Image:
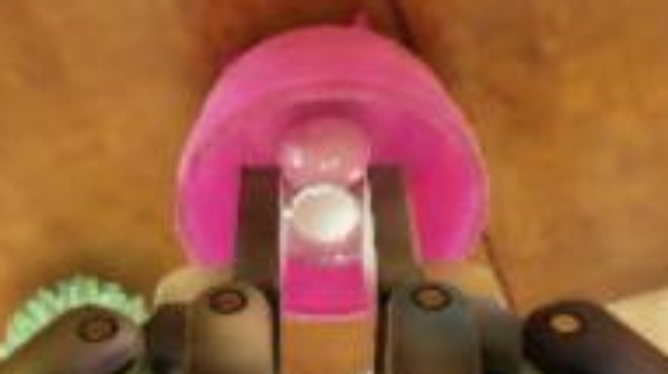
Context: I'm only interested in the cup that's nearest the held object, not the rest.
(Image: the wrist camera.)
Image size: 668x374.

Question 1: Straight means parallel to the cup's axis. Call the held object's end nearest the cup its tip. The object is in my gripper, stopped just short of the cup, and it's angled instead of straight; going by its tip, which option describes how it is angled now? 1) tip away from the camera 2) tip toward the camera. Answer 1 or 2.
1
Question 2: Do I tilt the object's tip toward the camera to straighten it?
Yes.
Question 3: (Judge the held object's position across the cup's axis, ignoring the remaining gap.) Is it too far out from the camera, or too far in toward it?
Too far in toward the camera, 2.9 mm.
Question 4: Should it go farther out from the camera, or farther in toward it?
Farther out from the camera, 2.9 mm.
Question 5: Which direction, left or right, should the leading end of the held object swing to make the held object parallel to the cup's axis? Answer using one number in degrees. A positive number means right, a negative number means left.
-2
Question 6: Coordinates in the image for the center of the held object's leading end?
(326, 214)
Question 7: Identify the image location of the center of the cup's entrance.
(332, 217)
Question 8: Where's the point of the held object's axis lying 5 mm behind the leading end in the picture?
(326, 228)
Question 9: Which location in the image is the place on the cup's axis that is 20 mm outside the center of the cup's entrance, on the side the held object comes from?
(338, 293)
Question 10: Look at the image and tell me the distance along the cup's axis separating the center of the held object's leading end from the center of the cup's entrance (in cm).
0.23
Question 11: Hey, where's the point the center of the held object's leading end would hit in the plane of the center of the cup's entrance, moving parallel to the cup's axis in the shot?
(325, 206)
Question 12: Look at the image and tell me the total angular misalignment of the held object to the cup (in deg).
12
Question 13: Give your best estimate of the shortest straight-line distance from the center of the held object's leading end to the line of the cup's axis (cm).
0.31
